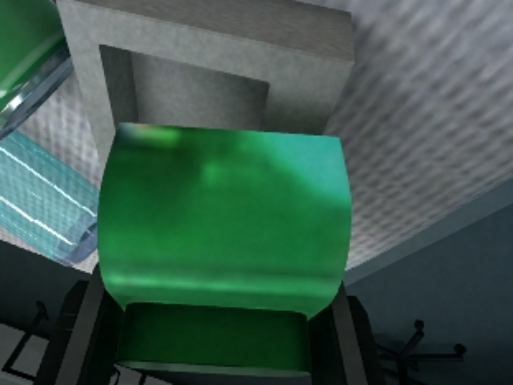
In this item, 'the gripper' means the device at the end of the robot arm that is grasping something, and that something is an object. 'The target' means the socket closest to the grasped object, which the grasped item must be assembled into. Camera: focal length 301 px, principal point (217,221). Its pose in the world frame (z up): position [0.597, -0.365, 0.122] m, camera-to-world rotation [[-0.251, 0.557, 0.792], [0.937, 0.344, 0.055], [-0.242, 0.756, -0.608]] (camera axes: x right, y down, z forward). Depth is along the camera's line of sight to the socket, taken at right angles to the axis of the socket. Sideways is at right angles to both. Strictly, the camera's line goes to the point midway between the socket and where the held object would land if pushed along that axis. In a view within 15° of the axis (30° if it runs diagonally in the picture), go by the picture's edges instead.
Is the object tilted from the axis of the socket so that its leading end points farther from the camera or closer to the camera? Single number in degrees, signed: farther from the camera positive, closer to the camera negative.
-4
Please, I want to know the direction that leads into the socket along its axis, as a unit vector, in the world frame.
[0.00, 0.00, -1.00]
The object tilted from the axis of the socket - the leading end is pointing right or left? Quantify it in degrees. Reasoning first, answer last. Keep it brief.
Leading end at (223,195)
50 mm back along its center line: (215,340)
If it were straight, that would be at (179,328)
The difference has a component of 41.2 px right
At about 3.61 px/mm, that's 41.2 / 3.61 = 11.4 mm
Its tail end leans asin(11.4 / 50) = 13° that way, so its leading end points left
Final answer: 13 deg left
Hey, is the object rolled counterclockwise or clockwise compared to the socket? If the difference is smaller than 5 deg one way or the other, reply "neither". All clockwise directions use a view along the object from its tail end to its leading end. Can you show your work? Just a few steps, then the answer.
Across its leading end, its midline runs from (138,189) to (307,200)
Matched to the socket, that would run from (137,187) to (306,202)
So it's rolled about 3° counterclockwise
Final answer: neither
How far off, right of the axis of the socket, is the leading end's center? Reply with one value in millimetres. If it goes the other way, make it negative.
23.9
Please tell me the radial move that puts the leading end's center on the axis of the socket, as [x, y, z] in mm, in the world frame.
[5.6, -24.6, 0.0]
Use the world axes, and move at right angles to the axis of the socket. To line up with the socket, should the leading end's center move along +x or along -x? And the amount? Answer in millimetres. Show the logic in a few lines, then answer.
Move right ≈ -23.9 mm, along [0.09, 1.00, 0.00]
Move farther from the camera ≈ 7.9 mm, along [1.00, -0.09, 0.00]
x: -23.9 × 0.09 + 7.9 × 1.0 = 5.7 mm
Final answer: 5.7 mm +x
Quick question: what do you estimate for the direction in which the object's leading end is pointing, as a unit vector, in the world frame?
[-0.09, -0.22, -0.97]
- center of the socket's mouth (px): (181,137)
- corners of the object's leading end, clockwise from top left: (117,122), (340,137), (287,239), (150,230)
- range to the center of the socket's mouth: 13.6 cm
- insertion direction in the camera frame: [0.24, -0.76, 0.61]
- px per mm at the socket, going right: 2.4
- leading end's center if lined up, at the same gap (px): (157,181)
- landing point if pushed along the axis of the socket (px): (238,147)
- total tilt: 14 deg
